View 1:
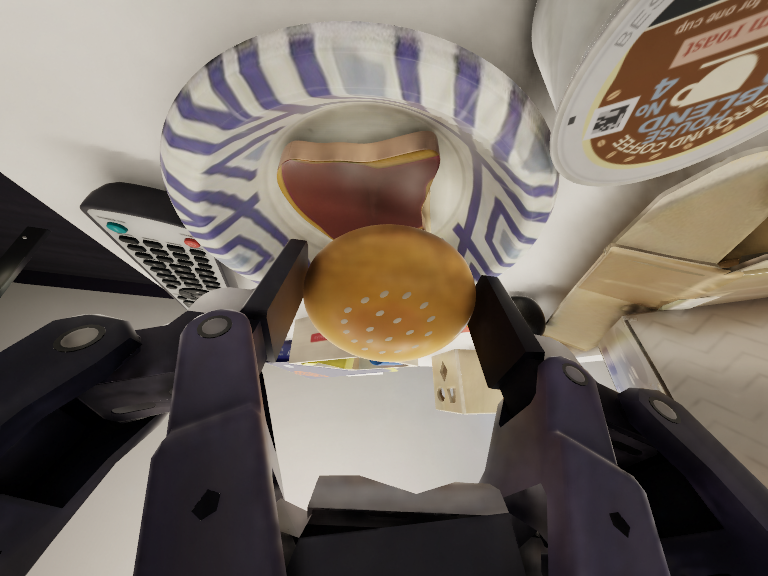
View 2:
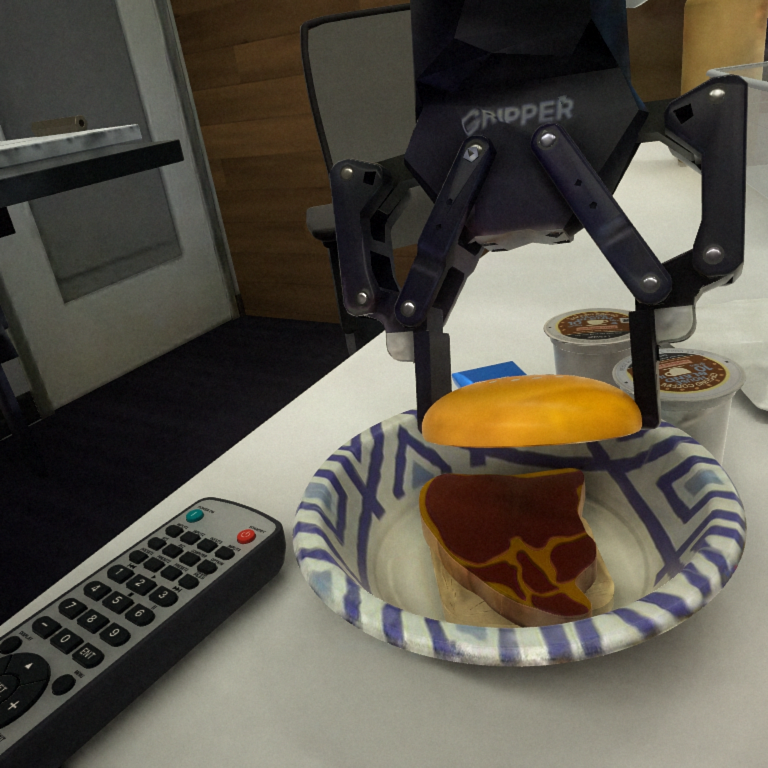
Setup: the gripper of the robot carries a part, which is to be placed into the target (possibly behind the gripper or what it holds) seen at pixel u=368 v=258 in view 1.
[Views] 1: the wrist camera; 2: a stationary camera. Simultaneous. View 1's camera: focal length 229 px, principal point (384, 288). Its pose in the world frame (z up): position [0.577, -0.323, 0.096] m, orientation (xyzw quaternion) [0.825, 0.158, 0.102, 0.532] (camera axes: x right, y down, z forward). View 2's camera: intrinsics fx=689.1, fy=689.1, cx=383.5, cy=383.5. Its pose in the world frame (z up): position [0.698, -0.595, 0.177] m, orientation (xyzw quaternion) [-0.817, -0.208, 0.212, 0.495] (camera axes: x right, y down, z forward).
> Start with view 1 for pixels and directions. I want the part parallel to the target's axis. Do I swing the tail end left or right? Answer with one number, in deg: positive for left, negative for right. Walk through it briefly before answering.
Leading end at (388, 298)
10 mm back along its center line: (388, 315)
If it were straight, that would be at (389, 320)
The difference has a component of 0.8 px left
At about 2.4 px/mm, that's 0.8 / 2.4 = 0.3 mm
Its tail end leans asin(0.3 / 10) = 2° that way, so its leading end points right
Answer: -2
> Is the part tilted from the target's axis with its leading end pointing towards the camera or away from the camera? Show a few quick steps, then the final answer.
If it were straight, the part would be seen about 68° from end-on
It's seen about 44° from end-on
Its tail end leans 68 - 44 = 24° towards the camera, so its leading end points away from the camera
Answer: away
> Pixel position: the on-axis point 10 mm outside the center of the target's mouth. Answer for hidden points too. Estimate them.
(368, 277)
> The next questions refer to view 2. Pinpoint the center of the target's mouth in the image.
(504, 484)
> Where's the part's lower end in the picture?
(528, 434)
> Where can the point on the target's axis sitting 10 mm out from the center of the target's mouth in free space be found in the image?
(502, 459)
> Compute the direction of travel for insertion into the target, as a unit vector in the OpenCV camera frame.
[0.14, 0.90, 0.42]
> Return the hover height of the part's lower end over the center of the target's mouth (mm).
20.0 mm
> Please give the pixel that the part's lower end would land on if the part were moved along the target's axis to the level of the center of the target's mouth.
(531, 484)
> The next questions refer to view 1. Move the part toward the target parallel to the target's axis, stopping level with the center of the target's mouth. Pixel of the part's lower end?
(388, 259)
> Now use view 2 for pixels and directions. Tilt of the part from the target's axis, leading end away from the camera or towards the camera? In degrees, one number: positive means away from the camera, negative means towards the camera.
-24
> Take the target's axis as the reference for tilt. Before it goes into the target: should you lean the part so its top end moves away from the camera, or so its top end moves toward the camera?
toward
